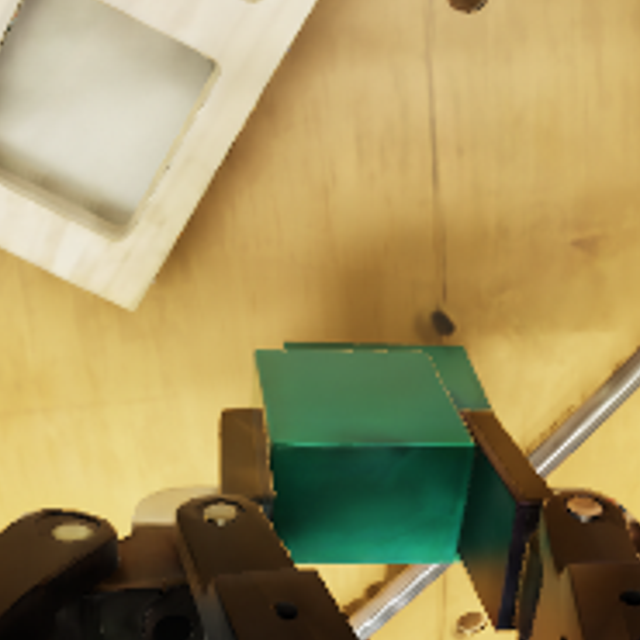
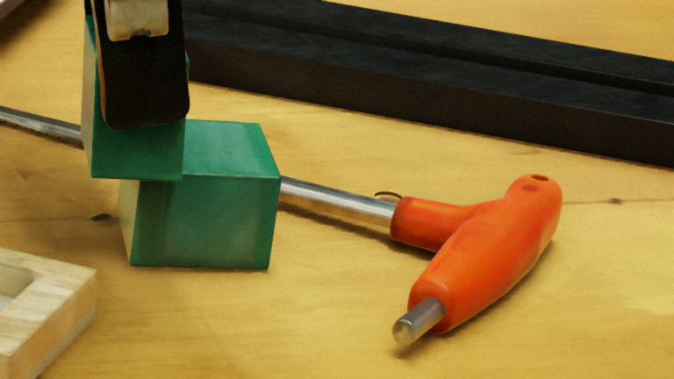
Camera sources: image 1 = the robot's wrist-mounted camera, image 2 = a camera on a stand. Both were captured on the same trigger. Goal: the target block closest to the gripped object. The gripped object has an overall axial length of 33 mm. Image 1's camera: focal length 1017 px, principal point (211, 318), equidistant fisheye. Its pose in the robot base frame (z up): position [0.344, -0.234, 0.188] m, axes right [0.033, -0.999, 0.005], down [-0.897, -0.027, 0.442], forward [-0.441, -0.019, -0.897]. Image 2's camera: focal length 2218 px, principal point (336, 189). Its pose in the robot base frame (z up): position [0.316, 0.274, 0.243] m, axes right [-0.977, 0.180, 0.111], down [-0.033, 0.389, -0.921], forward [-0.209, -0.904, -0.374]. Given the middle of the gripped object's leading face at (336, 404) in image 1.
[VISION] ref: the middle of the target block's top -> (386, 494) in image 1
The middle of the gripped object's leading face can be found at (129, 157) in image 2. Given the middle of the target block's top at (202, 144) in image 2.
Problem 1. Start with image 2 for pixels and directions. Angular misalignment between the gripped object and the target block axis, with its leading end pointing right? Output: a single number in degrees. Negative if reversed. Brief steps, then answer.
Leading end at (129, 157)
10 mm back along its center line: (133, 121)
If it were straight, that would be at (132, 121)
The difference has a component of 0.4 px right
At about 3.88 px/mm, that's 0.4 / 3.88 = 0.1 mm
Its back end leans asin(0.1 / 10) = 1° that way, so its leading end points left
Final answer: -1
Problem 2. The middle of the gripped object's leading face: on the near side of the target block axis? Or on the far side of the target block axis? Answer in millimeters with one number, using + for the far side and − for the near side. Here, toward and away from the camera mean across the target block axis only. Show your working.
Image 2: leading end at (129, 157), target block at (202, 144)
Image 1: leading end at (336, 404), target block at (386, 494)
Let g be the gap along the axis, d the offset away from image 2's camera, and s the offset to the right in image 2
s ≈ -18.8 mm
In image 2 it looks -5.1 mm out along the axis: 0.93 g + 0.36 d + 0.01 s = -5.1
In image 1 it looks -4.8 mm across the axis (right is positive): 0.89 d - 0.45 s = -4.8
Solving: g = 0.5 mm, d = -14.9 mm
Final answer: -14.9
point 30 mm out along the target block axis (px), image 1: (411, 596)
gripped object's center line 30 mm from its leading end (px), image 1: (356, 502)
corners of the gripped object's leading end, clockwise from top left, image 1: (253, 347), (428, 349), (412, 457), (247, 456)
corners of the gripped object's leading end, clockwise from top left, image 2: (79, 133), (167, 136), (182, 182), (90, 179)
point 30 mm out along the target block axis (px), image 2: (213, 38)
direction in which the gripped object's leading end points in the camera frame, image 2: [-0.12, 0.92, 0.37]
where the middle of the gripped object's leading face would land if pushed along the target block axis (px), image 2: (129, 158)
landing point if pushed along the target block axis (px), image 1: (335, 403)
